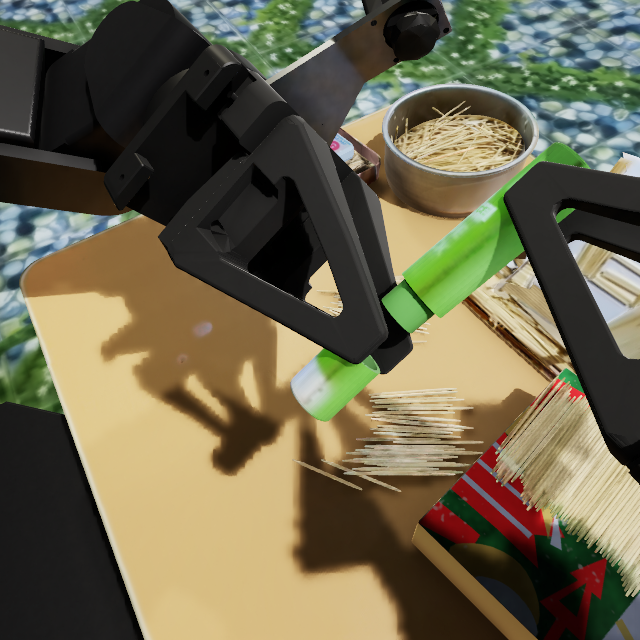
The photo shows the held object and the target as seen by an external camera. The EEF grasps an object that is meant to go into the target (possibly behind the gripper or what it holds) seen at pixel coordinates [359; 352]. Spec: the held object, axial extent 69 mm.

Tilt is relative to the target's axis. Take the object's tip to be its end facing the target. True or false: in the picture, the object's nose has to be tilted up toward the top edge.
False
